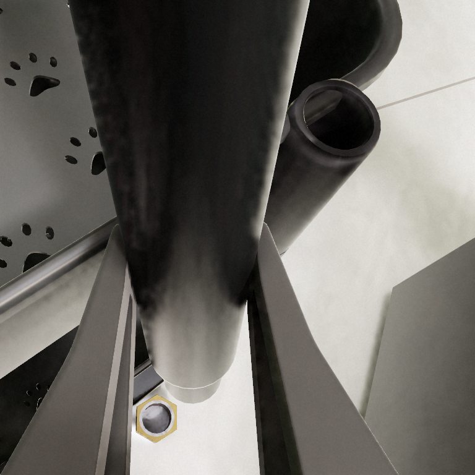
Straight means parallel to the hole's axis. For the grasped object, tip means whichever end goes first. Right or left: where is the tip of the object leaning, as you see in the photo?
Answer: right
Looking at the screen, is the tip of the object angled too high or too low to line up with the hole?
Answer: Too low
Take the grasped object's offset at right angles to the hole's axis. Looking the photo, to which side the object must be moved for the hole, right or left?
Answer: Right
